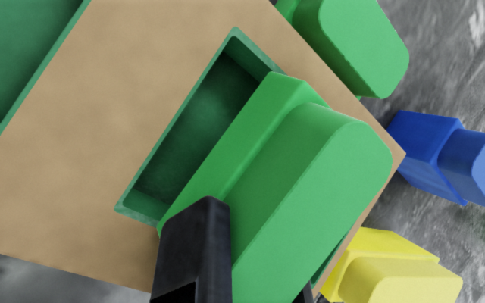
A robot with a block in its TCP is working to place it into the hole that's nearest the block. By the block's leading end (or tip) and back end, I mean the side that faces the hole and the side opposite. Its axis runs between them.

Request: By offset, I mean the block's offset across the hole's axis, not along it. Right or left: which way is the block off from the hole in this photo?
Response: It's off to the right.

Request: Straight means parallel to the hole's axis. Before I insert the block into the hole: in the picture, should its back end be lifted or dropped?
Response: Lifted

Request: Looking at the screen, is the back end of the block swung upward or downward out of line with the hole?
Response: downward

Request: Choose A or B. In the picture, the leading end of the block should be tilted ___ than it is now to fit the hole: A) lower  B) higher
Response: A

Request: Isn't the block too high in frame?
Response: No
